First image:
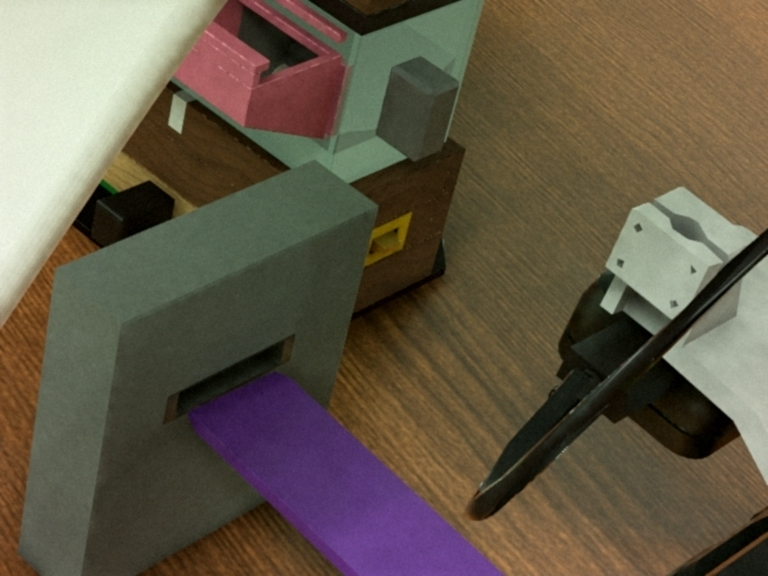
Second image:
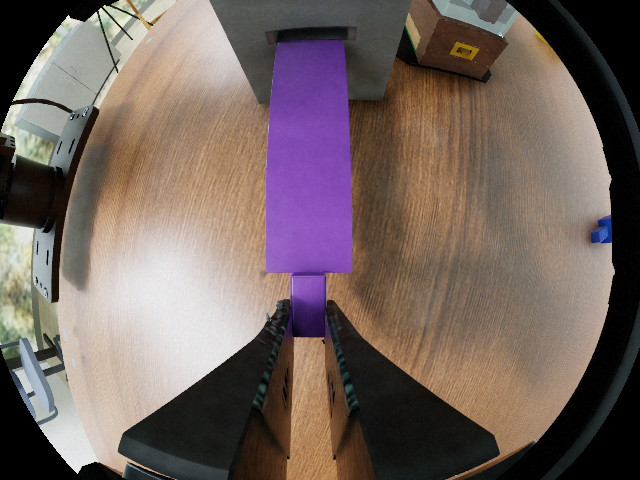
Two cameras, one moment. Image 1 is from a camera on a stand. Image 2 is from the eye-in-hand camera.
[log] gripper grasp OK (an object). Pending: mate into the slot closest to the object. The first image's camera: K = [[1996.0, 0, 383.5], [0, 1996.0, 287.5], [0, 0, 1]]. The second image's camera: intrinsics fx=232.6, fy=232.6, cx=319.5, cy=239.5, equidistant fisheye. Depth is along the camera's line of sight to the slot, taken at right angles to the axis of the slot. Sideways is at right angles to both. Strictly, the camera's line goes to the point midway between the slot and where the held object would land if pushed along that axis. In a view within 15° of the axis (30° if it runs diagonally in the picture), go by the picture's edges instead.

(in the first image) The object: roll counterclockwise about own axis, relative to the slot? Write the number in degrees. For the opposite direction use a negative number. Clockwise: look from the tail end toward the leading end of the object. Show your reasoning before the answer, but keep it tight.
Across its leading end, its midline runs from (186, 413) to (274, 372)
Matched to the slot, that would run from (186, 415) to (275, 370)
So it's rolled about 3° clockwise
Final answer: -3
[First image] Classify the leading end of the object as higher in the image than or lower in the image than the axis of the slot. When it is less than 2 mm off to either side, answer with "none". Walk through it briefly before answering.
Leading end at (231, 392), slot at (230, 378)
Gap along the axis ≈ 1.7 mm
Pushed straight in, it lands at (227, 389)
Its miss has a component of 10.8 px toward the bottom of the picture
Scale that way ≈ 3.83 px/mm
Offset = 10.8 / 3.83 = 2.8 mm
Final answer: Lower
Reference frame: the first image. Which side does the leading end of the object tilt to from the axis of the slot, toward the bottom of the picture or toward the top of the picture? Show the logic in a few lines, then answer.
Leading end at (231, 392)
50 mm back along its center line: (362, 515)
If it were straight, that would be at (366, 503)
The difference has a component of 12.0 px toward the bottom of the picture
At about 3.99 px/mm, that's 12.0 / 3.99 = 3.0 mm
Its tail end leans asin(3.0 / 50) = 3° that way, so its leading end points toward the top of the picture
Final answer: Up
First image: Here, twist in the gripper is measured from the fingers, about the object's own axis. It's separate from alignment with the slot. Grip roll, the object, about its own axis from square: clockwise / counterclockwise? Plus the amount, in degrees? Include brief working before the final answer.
Across its leading end, its midline runs from (186, 413) to (274, 372)
Square in the fingers, that would run from (187, 412) to (274, 373)
So it's rolled about 1° counterclockwise
Final answer: Counterclockwise, 1°
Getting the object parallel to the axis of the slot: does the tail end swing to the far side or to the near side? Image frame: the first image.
Near side
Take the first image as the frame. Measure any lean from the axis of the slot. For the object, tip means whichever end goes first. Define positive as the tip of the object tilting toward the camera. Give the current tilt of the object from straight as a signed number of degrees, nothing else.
4
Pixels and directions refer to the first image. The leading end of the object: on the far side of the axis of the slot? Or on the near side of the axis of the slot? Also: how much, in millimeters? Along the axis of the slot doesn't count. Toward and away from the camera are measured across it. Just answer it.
Far side, 2.3 mm
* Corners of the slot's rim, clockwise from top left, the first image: (179, 393), (285, 340), (279, 363), (174, 417)
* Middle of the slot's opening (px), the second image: (310, 34)
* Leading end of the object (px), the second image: (310, 40)
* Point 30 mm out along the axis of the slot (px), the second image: (309, 70)
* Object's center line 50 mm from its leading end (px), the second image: (308, 117)
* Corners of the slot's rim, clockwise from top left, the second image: (272, 31), (348, 27), (348, 39), (275, 42)
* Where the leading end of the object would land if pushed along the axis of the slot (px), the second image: (310, 39)
